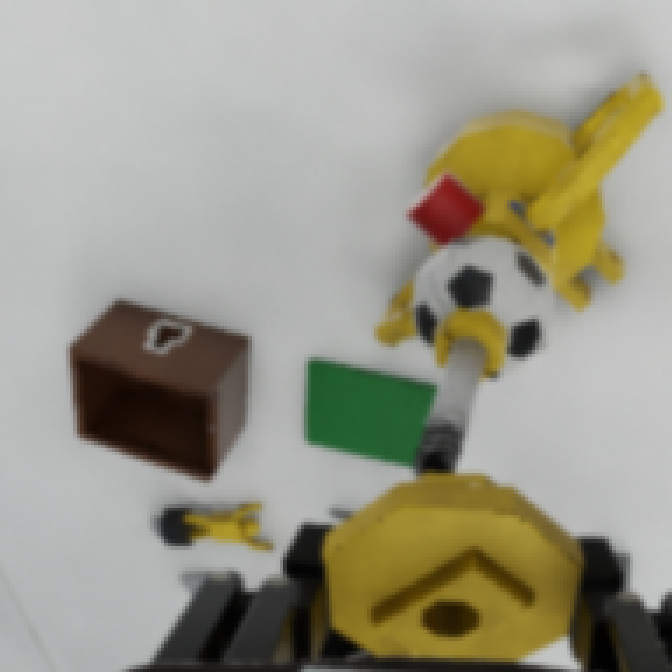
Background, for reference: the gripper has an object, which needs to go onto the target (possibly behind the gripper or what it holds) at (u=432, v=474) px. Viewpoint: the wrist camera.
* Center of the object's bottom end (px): (453, 522)
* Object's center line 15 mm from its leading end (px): (451, 574)
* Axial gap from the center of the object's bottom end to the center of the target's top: 17 mm
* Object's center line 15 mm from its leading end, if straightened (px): (439, 573)
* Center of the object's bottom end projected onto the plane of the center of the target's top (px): (466, 471)
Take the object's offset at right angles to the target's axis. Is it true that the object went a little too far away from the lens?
No
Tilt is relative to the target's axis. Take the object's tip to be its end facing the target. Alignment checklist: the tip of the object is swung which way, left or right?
left
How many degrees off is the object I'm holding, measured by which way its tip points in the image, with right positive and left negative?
-9°
